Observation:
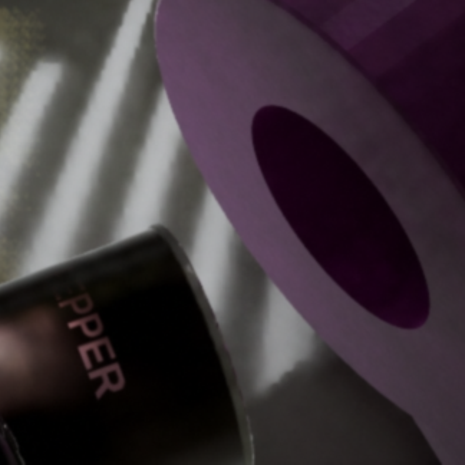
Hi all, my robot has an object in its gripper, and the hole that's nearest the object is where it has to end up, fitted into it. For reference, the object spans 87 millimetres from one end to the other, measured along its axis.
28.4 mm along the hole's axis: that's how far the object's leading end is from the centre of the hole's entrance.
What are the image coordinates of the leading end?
x=204, y=347

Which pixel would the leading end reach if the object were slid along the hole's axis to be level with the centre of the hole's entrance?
x=332, y=248

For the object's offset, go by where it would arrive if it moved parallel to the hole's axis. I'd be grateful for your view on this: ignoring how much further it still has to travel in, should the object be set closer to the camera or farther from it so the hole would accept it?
closer

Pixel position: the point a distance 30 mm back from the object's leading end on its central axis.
x=33, y=411

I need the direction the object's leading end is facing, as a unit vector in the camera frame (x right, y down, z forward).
[0.93, -0.33, 0.17]

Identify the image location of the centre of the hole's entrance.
x=338, y=218

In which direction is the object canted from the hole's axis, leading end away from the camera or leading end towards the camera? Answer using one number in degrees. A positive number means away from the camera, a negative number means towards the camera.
-7

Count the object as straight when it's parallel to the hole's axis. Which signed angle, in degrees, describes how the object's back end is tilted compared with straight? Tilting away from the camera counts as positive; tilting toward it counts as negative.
+7°

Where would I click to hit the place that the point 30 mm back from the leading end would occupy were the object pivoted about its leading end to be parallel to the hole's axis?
x=62, y=456
